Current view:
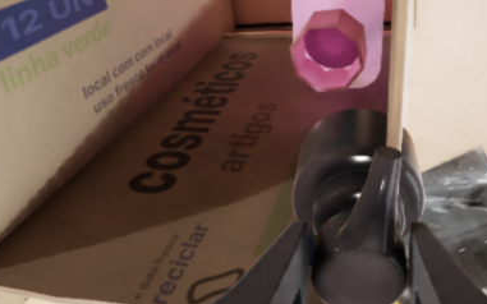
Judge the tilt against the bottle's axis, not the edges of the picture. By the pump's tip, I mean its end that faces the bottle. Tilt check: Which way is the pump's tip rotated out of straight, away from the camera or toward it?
The tip is rotated 2° away from the camera.
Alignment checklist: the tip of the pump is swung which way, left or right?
left
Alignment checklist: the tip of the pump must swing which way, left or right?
right
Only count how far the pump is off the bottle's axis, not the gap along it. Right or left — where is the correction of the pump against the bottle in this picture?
Left
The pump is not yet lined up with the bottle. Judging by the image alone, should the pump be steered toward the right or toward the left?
Toward the left
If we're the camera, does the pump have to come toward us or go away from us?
toward us
